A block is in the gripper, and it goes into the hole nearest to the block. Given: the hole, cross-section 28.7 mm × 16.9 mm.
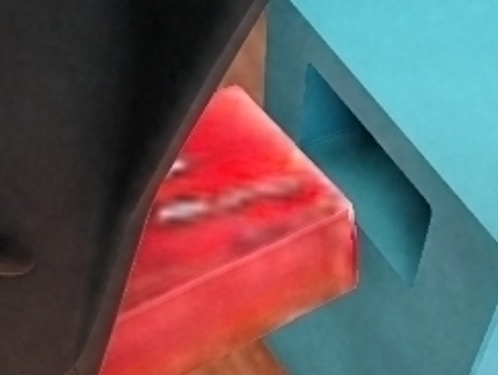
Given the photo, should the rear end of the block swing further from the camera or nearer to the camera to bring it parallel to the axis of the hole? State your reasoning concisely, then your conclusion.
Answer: Leading end at (301, 185)
20 mm back along its center line: (165, 246)
If it were straight, that would be at (165, 239)
The difference has a component of 2.7 px further from the camera
At about 2.34 px/mm, that's 2.7 / 2.34 = 1.2 mm
Its rear end leans asin(1.2 / 20) = 3° that way, so its leading end points nearer to the camera
=> nearer

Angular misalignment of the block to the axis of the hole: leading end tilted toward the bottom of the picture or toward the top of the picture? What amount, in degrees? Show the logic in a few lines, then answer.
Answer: Leading end at (301, 185)
20 mm back along its center line: (165, 246)
If it were straight, that would be at (165, 239)
The difference has a component of 7.1 px toward the bottom of the picture
At about 8.5 px/mm, that's 7.1 / 8.5 = 0.8 mm
Its rear end leans asin(0.8 / 20) = 2° that way, so its leading end points toward the top of the picture
=> up, 2°

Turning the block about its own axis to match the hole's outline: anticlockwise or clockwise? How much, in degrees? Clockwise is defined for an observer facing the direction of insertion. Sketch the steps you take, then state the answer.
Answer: Across its leading end, its midline runs from (246, 127) to (360, 248)
Matched to the hole, that would run from (244, 115) to (360, 258)
So it's rolled about 8° anticlockwise
=> clockwise, 8°
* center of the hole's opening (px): (361, 178)
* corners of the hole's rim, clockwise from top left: (307, 58), (434, 208), (412, 290), (299, 152)
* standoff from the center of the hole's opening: 8.9 mm
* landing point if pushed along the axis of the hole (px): (355, 163)
